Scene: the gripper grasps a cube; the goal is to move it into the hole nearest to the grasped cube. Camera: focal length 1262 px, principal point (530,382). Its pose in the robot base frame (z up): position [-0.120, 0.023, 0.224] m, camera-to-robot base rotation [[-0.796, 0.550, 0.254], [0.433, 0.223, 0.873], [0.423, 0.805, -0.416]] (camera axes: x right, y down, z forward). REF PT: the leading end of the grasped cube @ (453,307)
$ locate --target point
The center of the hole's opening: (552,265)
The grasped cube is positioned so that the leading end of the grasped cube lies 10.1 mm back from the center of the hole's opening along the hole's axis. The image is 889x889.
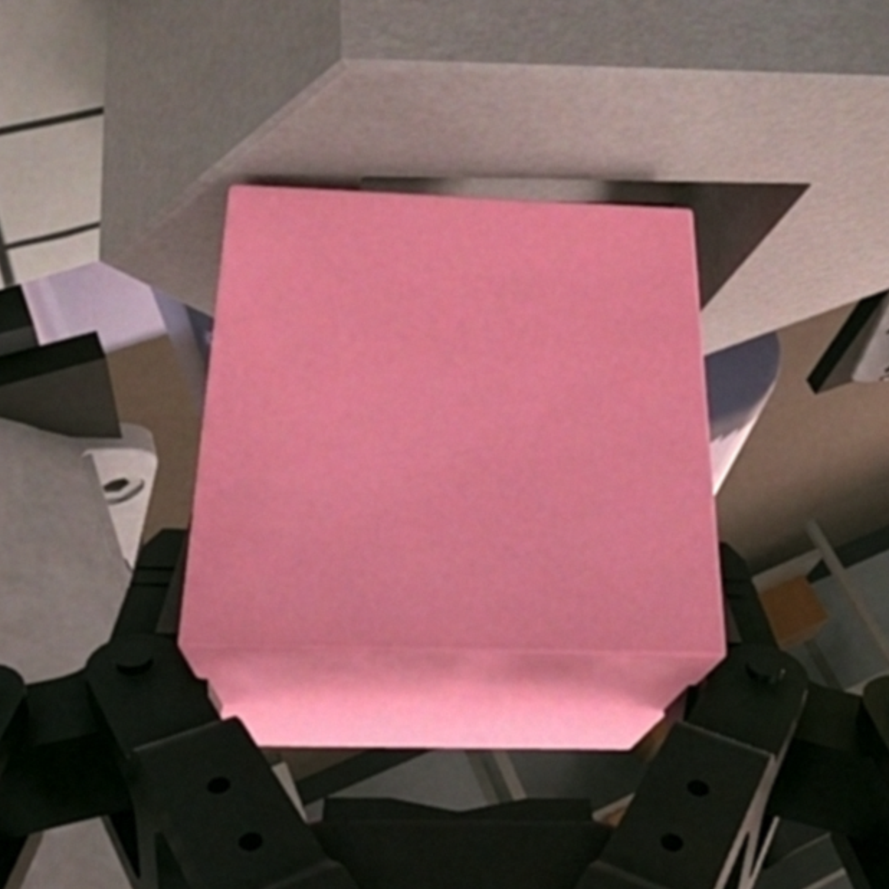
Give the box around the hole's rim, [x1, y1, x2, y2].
[347, 176, 813, 330]
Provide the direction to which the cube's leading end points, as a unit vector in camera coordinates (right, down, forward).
[-0.01, -0.90, 0.43]
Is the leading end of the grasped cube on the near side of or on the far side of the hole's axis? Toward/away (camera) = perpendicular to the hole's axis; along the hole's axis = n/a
Near side
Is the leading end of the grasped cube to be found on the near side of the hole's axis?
Yes
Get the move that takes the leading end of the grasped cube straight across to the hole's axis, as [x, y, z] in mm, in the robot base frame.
[-11.7, 15.5, 5.2]
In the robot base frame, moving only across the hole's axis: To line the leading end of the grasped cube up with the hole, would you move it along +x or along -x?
-x
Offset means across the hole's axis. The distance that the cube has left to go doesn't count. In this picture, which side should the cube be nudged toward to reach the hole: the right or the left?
It should be nudged toward the right.
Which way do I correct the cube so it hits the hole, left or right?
right
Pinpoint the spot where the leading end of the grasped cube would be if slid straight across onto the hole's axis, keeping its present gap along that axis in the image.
(555,317)
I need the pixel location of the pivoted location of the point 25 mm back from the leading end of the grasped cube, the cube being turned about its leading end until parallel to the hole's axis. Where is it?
(459,446)
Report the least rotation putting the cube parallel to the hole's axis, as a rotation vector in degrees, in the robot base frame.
[-9, 1, 4]
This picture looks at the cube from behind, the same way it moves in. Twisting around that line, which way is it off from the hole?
Counterclockwise.
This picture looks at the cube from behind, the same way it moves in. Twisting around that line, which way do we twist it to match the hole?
Clockwise.
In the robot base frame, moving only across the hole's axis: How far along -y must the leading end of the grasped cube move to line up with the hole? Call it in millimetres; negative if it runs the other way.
-15.5
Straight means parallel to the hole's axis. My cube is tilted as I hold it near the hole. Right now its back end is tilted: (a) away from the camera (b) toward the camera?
b
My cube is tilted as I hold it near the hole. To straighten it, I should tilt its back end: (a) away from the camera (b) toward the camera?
a
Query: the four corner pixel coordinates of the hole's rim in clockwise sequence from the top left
(361,176), (813,183), (686,328), (347,330)
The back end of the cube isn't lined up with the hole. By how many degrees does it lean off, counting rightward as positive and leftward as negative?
-3.0°
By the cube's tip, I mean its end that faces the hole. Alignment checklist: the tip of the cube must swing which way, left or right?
left
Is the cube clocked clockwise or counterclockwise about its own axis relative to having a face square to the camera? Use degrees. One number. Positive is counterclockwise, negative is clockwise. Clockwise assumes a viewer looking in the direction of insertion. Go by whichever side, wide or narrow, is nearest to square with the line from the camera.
-2.5
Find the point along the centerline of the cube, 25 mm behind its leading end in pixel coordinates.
(450,438)
